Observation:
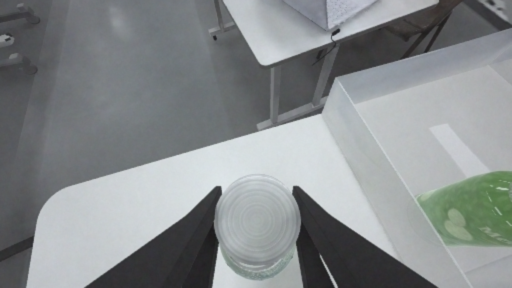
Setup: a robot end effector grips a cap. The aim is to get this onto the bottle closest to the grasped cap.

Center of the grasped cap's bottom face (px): [257, 213]
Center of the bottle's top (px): [254, 231]
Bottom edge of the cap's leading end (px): [257, 254]
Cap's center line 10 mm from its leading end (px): [257, 219]
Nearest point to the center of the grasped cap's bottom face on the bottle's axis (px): [252, 229]
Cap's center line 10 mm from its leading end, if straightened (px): [256, 210]
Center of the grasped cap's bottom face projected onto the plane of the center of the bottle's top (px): [258, 217]
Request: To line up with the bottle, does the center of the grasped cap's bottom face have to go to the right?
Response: No
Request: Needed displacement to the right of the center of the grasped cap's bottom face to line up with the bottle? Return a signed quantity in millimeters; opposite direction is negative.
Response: -3
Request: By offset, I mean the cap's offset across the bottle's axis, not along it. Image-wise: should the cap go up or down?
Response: Down
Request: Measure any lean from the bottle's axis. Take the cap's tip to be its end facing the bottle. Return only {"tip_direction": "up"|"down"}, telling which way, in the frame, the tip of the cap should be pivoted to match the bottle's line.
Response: {"tip_direction": "down"}
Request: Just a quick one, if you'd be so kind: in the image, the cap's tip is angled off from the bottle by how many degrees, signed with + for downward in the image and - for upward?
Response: -22°
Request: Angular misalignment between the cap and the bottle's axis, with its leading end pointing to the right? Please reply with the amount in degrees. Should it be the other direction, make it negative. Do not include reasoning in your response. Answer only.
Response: -2
